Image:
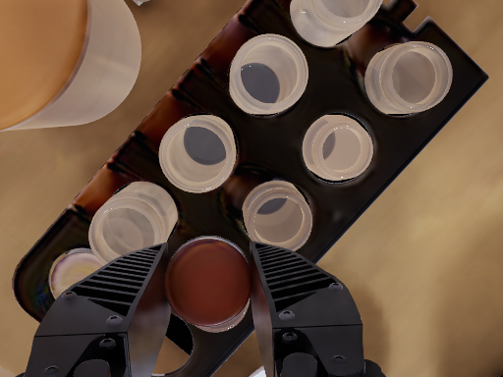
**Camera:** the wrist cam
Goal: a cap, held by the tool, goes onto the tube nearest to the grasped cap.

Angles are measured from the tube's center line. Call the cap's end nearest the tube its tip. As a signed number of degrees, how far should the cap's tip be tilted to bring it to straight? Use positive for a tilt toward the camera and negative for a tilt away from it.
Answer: +11°
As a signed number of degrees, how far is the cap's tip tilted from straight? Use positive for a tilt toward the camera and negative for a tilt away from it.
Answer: -11°
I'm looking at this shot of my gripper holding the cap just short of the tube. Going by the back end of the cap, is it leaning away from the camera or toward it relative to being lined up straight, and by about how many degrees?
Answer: Toward the camera, 11°
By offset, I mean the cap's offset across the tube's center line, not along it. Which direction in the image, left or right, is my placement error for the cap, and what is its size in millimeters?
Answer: Left, 3 mm
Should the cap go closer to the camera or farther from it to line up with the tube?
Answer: Farther
